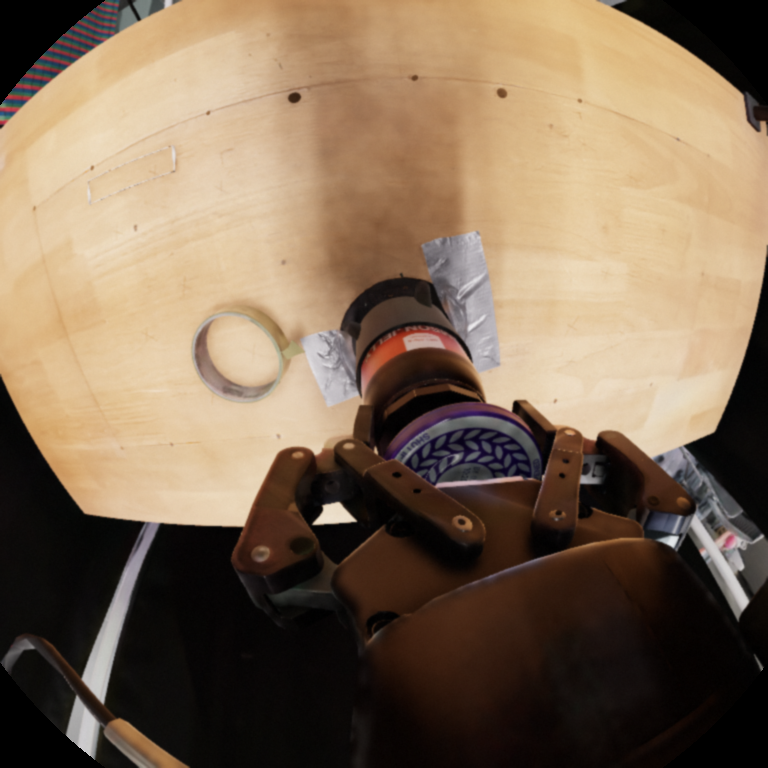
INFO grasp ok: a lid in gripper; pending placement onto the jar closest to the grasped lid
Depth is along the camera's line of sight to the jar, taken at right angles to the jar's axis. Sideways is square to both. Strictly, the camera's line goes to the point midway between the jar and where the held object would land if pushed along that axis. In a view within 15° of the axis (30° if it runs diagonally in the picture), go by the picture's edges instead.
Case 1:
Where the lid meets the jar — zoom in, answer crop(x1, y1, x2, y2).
crop(320, 310, 600, 590)
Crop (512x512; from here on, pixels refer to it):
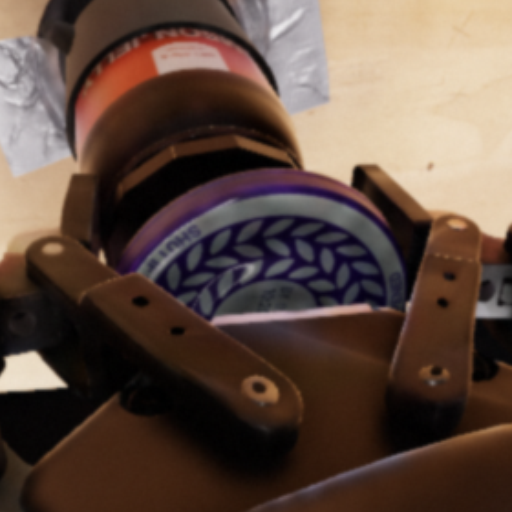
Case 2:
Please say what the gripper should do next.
Tilt the lid's back end 11 degrees away from the viewer, pivoting on its leading end. Move the lid 5.3 mm to the left and 6.3 mm away from the viewer. Then push it straight on.
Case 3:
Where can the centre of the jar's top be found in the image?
(214, 244)
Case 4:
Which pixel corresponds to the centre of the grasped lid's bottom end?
(259, 308)
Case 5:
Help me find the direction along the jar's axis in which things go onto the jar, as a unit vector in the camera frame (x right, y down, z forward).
[-0.07, -0.49, 0.87]
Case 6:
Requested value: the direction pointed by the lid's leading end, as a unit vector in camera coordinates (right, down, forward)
[0.00, -0.33, 0.95]
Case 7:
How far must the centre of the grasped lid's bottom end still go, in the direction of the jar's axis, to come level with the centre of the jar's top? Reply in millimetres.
31.8 mm
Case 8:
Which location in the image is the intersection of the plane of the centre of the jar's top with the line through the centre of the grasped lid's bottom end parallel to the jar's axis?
(227, 221)
